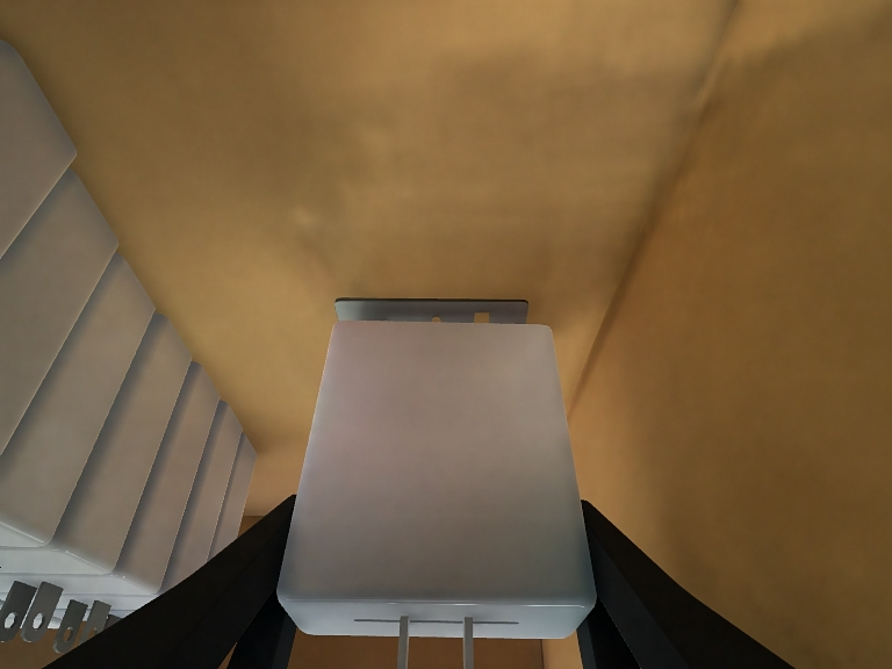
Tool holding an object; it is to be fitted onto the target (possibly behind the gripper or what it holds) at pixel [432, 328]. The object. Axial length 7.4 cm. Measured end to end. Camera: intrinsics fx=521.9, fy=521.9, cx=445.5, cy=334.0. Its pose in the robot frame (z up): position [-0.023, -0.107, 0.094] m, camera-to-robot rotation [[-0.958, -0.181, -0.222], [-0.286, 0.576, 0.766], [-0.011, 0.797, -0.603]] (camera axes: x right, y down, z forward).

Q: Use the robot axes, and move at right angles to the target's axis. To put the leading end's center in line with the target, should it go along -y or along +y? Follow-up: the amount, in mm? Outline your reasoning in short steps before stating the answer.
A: Move right ≈ -2.8 mm, along [-0.97, -0.26, 0.00]
Move farther from the camera ≈ 2.7 mm, along [-0.26, 0.97, 0.00]
y: -2.8 × -0.26 + 2.7 × 0.97 = 3.3 mm
Answer: +y, 3.3 mm

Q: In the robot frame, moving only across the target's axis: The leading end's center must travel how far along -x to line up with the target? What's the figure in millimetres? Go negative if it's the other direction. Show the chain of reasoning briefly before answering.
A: Move right ≈ -2.8 mm, along [-0.97, -0.26, 0.00]
Move farther from the camera ≈ 2.7 mm, along [-0.26, 0.97, 0.00]
x: -2.8 × -0.97 + 2.7 × -0.26 = 2.0 mm
Answer: -2.0

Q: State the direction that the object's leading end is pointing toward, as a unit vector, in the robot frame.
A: [-0.03, 0.08, -1.00]

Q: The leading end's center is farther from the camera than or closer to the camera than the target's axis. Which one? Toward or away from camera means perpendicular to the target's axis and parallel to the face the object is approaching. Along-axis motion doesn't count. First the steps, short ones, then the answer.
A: Leading end at (441, 355), target at (432, 328)
Gap along the axis ≈ 11.0 mm
Pushed straight on, it lands at (442, 322)
Its miss has a component of 6.2 px closer to the camera
Scale that way ≈ 2.26 px/mm
Offset = 6.2 / 2.26 = 2.7 mm
Answer: closer

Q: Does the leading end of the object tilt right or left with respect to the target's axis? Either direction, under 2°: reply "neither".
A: neither

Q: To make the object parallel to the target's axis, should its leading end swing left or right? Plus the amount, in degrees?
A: 0°

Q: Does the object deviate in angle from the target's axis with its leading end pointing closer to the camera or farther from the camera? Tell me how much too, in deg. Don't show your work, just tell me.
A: farther, 5°

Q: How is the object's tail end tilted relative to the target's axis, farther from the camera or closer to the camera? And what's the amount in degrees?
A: closer, 5°

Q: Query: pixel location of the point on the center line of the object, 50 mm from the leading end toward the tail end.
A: (437, 553)

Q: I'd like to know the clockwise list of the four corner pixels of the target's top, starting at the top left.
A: (331, 300), (530, 301), (520, 353), (346, 352)

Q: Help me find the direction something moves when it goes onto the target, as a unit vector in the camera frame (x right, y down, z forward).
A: [0.01, -0.80, 0.60]

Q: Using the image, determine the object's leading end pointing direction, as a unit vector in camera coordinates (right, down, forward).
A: [0.01, -0.74, 0.67]

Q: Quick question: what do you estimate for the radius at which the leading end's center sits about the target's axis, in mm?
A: 3.9 mm
